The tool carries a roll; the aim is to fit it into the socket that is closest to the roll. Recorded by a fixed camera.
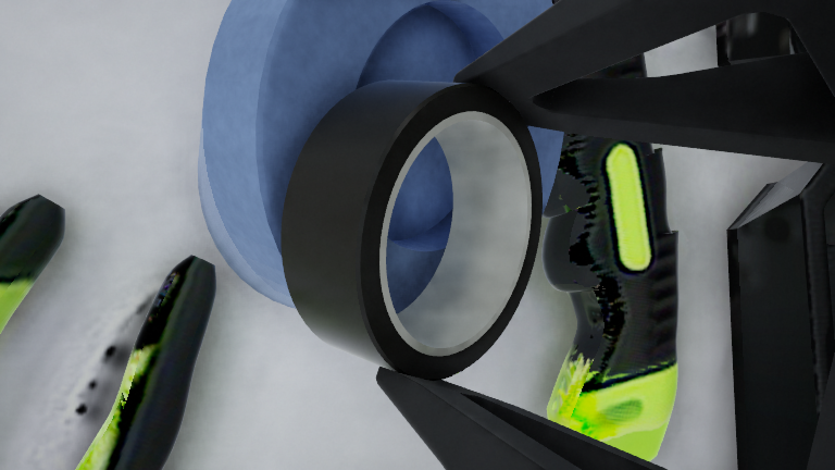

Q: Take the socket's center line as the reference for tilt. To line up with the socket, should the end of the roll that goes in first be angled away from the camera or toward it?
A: away
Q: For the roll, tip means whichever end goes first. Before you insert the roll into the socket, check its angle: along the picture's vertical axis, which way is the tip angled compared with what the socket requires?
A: Down
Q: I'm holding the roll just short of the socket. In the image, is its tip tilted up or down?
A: Down
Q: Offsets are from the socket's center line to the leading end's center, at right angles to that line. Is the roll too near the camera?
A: Yes
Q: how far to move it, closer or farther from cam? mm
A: farther, 17.5 mm
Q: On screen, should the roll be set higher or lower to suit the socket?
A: higher
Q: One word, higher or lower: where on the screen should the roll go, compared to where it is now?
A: higher
